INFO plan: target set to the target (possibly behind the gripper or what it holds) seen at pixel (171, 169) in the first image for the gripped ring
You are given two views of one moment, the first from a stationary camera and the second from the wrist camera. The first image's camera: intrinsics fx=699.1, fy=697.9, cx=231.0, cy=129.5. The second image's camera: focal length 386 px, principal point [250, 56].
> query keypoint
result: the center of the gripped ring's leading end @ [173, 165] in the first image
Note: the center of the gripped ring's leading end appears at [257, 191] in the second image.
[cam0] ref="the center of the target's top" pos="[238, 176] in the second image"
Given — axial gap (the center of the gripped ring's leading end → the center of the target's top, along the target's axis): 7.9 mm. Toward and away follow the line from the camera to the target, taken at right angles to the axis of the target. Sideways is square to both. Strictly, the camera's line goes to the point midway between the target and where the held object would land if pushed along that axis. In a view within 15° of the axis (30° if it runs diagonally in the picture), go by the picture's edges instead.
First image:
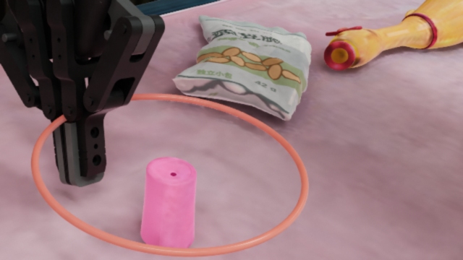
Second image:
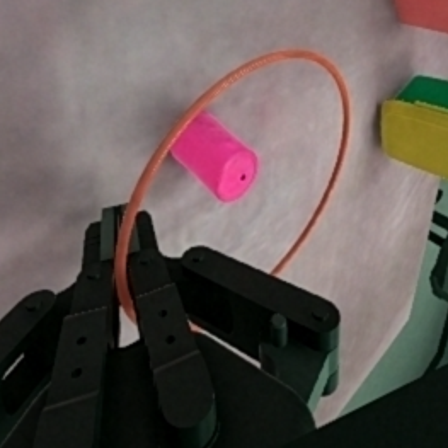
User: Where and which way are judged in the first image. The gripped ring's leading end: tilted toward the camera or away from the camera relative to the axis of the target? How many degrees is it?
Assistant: Away, 3°
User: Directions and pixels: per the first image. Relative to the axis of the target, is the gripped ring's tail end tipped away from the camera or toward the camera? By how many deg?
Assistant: Toward, 3°
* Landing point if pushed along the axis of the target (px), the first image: [171, 177]
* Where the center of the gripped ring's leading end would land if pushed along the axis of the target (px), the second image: [246, 182]
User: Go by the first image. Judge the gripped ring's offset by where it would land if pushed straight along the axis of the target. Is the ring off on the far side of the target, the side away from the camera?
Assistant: No
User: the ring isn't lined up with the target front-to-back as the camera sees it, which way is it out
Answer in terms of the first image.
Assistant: forward, toward the camera
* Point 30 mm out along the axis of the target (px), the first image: [179, 122]
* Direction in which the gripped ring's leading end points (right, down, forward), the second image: [-0.68, -0.31, 0.67]
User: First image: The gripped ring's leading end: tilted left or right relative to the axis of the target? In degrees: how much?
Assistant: Right, 1°
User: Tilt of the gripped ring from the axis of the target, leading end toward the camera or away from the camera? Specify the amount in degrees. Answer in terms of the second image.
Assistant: Toward, 2°
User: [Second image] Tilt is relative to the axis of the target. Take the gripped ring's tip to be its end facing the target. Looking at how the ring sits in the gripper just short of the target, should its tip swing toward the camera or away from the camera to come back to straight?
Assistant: Its tip should swing 2° away from the camera.
